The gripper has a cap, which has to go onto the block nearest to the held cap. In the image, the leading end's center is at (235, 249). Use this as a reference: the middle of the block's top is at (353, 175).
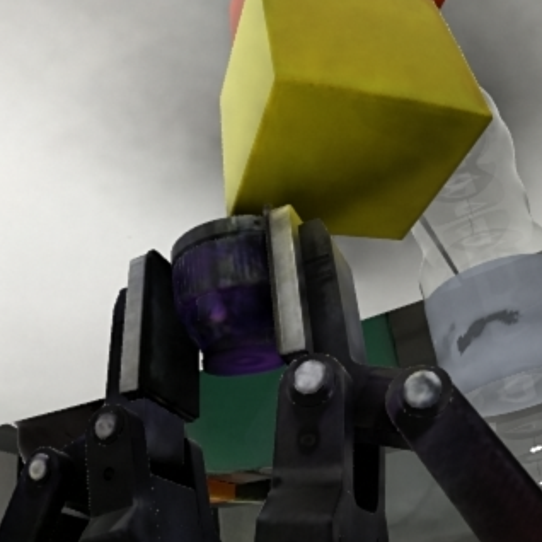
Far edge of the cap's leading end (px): (244, 276)
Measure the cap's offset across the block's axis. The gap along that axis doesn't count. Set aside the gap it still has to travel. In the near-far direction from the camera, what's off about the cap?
It's too far from the camera.
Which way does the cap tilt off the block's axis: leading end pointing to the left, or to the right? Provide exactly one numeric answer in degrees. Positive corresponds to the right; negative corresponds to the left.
-2
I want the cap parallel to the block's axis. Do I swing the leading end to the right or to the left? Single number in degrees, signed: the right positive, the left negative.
2
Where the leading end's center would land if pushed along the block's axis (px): (233, 231)
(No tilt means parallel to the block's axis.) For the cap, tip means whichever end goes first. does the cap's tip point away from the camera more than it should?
no
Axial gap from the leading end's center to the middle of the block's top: 6 mm
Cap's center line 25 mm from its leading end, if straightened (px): (241, 343)
